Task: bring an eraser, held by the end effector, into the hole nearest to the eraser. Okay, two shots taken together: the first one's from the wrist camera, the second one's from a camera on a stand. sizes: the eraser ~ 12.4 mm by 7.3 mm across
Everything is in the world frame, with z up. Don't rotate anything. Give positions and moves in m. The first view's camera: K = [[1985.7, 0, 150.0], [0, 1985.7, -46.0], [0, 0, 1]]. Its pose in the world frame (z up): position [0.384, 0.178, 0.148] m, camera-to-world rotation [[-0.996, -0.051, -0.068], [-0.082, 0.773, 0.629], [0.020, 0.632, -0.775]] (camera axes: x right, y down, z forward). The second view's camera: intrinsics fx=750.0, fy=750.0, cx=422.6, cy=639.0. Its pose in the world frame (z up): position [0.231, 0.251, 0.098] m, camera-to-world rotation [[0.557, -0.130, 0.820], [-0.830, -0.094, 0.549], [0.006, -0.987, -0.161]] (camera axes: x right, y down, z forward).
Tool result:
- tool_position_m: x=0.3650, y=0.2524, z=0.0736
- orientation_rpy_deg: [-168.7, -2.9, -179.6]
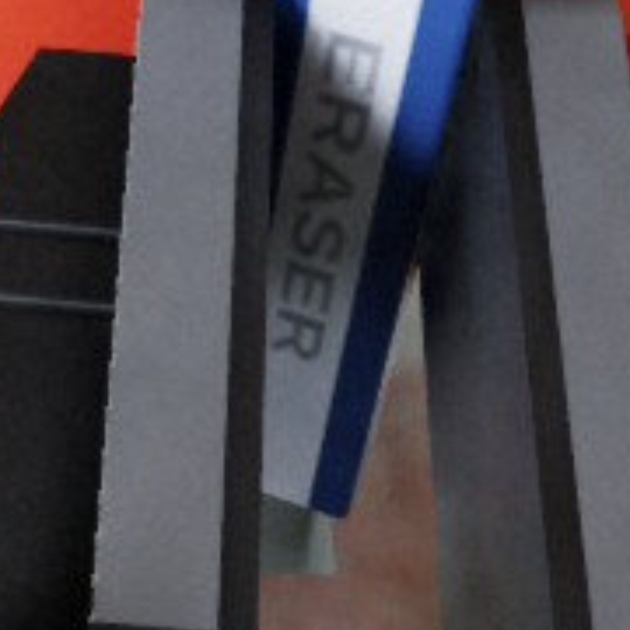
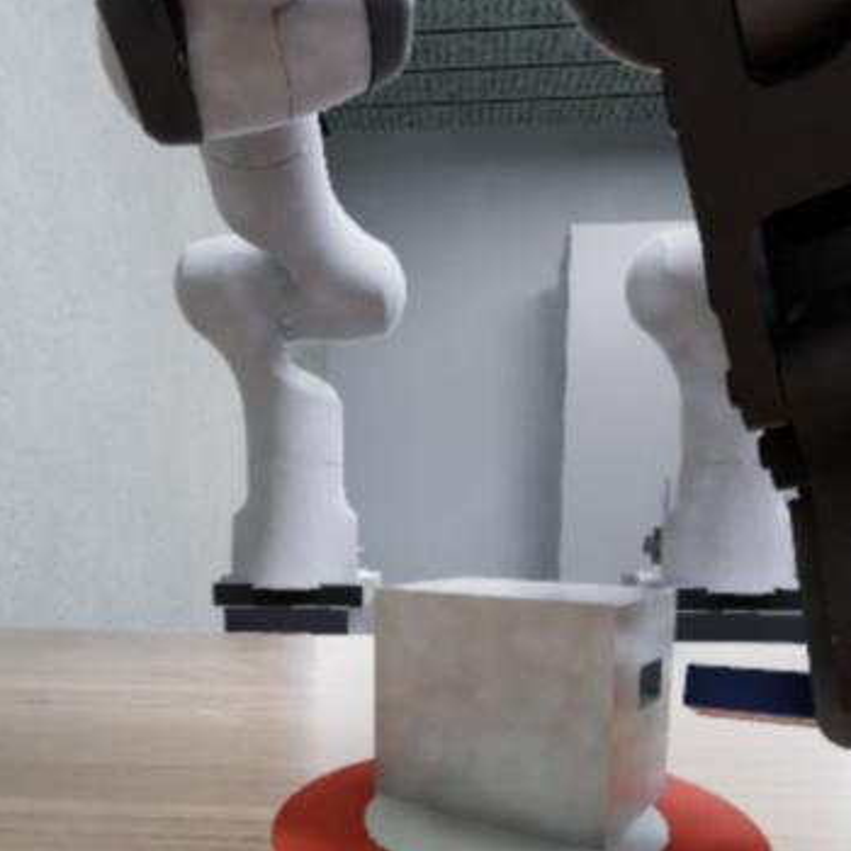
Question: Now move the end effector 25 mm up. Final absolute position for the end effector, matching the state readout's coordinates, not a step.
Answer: x=0.3650, y=0.2524, z=0.0986
